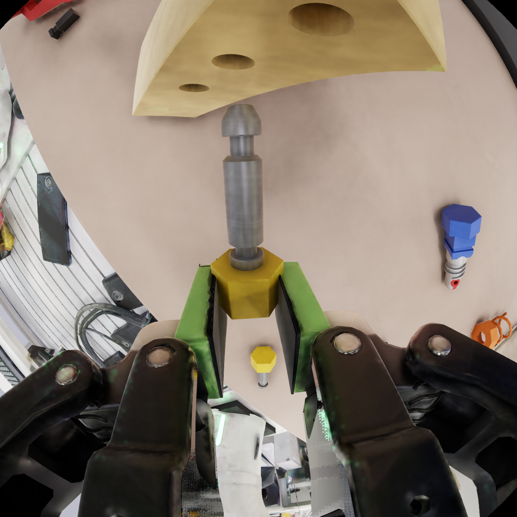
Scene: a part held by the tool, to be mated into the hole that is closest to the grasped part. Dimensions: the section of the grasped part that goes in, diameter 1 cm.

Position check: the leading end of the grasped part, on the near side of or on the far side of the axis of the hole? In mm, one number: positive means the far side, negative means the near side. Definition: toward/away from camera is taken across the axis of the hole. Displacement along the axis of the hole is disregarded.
-2.7
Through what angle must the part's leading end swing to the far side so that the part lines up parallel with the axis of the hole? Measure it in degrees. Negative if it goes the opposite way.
5
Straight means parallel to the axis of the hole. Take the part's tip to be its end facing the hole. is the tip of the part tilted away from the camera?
no
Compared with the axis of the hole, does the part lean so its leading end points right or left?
Left
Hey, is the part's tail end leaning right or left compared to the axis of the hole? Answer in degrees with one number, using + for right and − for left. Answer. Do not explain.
7
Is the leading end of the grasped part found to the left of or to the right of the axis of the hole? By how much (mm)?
Right, 2.9 mm
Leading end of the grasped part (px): (240, 105)
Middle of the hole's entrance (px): (233, 62)
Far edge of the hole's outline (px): (232, 69)
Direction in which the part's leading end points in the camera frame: [-0.02, -0.87, -0.49]
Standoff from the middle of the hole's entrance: 12.9 mm
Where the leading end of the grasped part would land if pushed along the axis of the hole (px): (245, 59)
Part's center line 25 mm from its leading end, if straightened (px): (233, 204)
